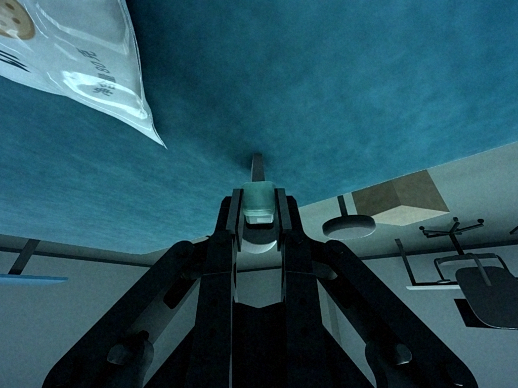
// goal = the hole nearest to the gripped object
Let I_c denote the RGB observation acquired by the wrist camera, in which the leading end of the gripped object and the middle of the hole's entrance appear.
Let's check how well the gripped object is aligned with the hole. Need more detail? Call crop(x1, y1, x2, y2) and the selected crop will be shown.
crop(190, 170, 290, 270)
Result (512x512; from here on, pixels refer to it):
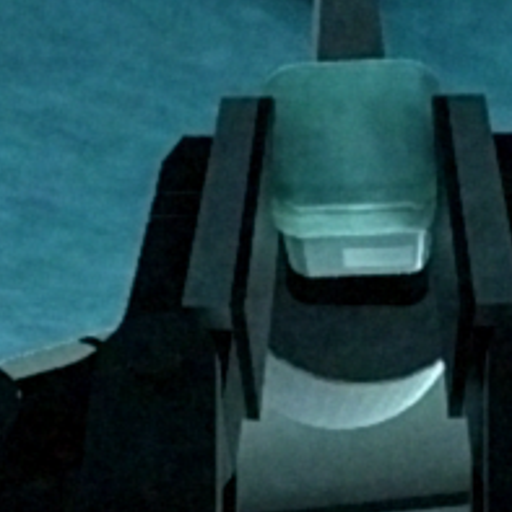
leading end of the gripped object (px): [358, 223]
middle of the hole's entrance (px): [357, 247]
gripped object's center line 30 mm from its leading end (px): [352, 134]
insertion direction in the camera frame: [-0.12, 0.49, 0.87]
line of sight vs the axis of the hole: 23°
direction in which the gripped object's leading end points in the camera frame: [0.03, 0.50, 0.87]
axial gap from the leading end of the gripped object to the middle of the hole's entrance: 16.8 mm
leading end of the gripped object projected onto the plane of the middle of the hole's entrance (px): [346, 260]
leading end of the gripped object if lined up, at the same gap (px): [369, 209]

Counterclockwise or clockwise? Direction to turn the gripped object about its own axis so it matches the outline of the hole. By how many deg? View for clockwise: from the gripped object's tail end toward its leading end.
0°

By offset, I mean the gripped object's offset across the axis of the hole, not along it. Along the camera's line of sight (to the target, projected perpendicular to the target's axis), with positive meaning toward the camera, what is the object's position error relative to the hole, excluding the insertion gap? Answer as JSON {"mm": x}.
{"mm": 3.0}

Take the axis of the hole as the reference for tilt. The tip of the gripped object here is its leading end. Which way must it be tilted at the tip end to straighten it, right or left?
left
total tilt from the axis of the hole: 8°
